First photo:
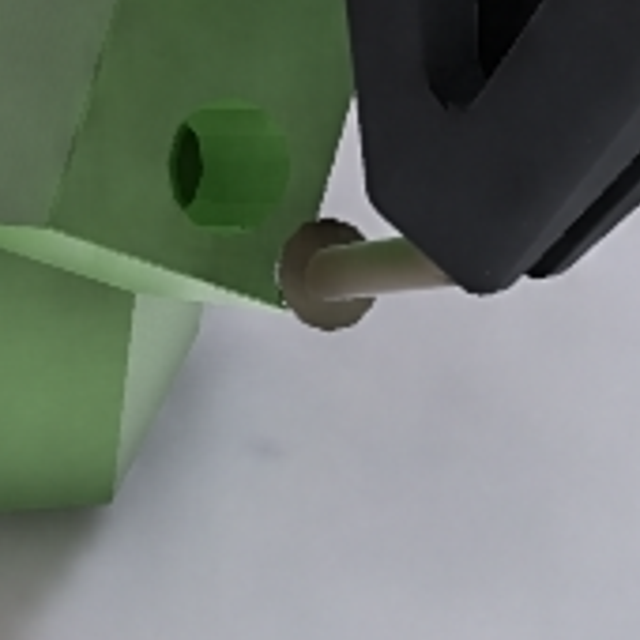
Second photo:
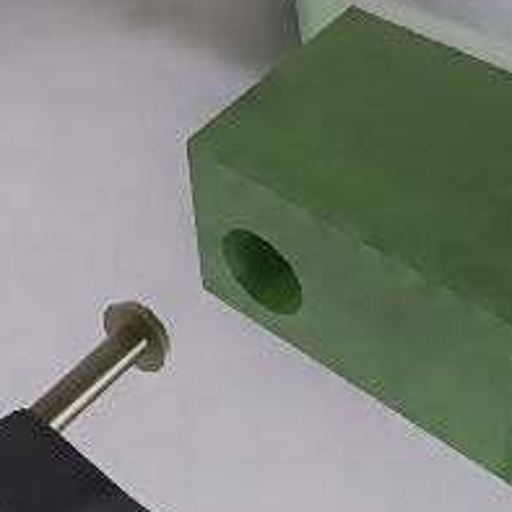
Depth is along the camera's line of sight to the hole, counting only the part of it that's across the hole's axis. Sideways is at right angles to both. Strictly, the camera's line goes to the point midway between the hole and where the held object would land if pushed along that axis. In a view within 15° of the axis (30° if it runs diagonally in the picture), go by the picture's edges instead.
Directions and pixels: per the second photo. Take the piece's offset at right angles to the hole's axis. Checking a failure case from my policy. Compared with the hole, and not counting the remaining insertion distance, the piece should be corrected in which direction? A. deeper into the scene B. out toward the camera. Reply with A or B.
B

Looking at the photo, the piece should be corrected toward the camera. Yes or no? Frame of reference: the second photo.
Yes

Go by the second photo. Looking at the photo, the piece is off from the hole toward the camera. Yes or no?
No

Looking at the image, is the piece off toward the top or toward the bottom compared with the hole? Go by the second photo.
It's off toward the top of the image.

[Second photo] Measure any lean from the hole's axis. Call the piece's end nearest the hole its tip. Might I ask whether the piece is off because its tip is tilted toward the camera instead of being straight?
No

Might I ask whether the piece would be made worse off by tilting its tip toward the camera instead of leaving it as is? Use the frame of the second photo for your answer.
No

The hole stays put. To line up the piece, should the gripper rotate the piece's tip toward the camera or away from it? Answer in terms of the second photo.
Rotate the tip 8° toward the camera.
